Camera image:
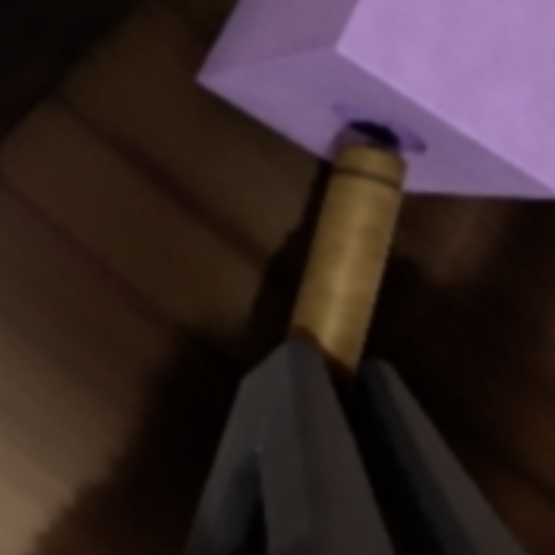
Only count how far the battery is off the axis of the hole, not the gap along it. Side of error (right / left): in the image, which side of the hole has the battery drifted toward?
Right
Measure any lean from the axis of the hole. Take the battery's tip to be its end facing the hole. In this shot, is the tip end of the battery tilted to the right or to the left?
It's tilted to the left.
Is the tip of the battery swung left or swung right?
It's swung left.
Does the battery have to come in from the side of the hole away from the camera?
No
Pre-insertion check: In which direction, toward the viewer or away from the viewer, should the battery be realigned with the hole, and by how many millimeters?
Away from the viewer, 5 mm
